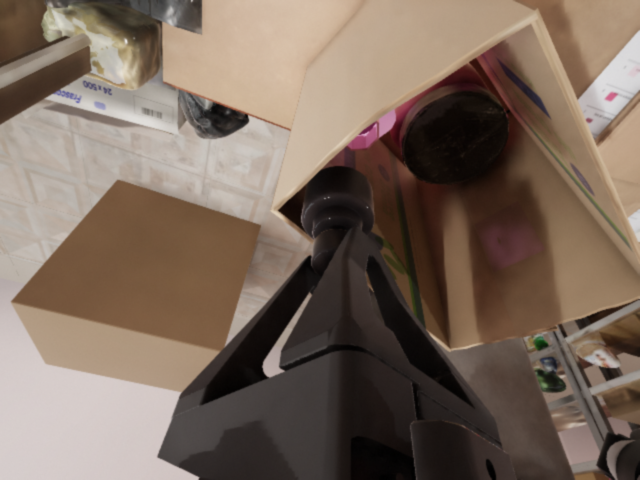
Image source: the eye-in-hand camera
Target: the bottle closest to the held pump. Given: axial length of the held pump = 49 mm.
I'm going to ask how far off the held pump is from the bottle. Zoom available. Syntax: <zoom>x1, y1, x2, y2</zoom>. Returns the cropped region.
<zoom>270, 60, 490, 280</zoom>
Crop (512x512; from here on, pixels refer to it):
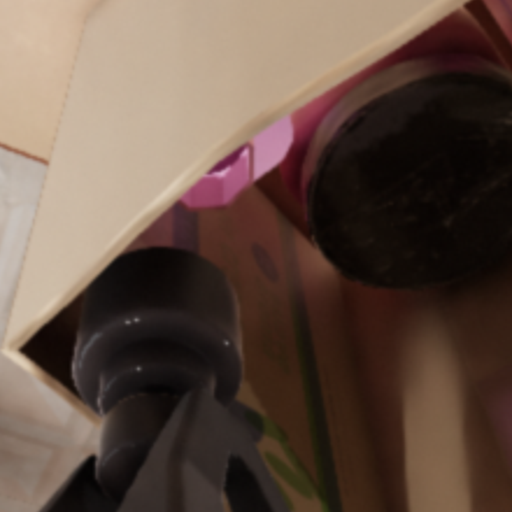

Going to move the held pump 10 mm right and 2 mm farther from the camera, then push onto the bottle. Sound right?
Yes. It's already straight, so go ahead.

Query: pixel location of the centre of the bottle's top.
(205, 168)

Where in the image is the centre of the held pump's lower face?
(160, 314)

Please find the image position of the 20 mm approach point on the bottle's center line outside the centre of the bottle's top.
(205, 203)

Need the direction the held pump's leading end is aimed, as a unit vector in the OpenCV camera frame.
[0.06, -0.71, 0.70]

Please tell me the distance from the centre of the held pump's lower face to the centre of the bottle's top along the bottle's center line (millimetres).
73 mm

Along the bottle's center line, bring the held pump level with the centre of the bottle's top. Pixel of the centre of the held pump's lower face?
(170, 161)

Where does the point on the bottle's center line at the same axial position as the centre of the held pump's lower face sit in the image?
(205, 322)
